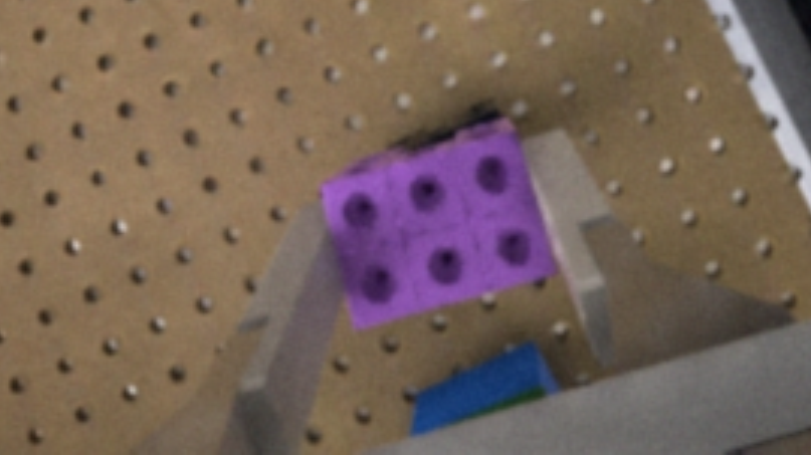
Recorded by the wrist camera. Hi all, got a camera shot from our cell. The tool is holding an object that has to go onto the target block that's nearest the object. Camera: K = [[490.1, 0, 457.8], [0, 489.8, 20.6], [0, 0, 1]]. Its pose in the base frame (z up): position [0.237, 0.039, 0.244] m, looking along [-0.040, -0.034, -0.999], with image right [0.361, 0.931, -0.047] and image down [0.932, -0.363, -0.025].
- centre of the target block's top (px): [454, 184]
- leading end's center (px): [445, 194]
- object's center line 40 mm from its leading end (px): [436, 229]
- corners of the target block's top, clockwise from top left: [369, 167], [497, 106], [542, 201], [412, 261]
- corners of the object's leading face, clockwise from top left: [353, 160], [507, 117], [539, 228], [381, 272]
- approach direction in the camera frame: [0.05, 0.03, 1.00]
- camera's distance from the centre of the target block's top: 20.2 cm
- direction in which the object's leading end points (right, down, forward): [0.04, 0.10, 0.99]

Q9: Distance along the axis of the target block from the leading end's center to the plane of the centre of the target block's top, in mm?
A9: Unclear at this size: probably 8 to 29 mm. A closer look would settle it.
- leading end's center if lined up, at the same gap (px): [453, 194]
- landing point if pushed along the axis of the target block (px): [447, 183]

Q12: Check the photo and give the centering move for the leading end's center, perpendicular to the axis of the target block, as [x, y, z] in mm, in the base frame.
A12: [1.2, 2.5, 0.0]

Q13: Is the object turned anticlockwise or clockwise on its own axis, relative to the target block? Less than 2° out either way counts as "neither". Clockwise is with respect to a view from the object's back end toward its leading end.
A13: clockwise

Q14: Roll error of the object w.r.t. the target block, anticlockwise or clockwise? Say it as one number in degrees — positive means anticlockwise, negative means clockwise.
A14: -9.5

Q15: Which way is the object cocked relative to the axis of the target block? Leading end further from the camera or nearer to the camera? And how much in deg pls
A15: further, 4.5°

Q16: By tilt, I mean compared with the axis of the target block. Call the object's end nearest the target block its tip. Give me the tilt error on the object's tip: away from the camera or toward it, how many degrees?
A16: Away from the camera, 4.5°

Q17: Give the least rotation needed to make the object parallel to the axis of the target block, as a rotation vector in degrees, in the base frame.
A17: [2, 4, 0]

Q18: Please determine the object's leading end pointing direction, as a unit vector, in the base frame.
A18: [0.07, -0.04, -1.00]

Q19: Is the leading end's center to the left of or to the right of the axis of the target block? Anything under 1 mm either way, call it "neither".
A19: left
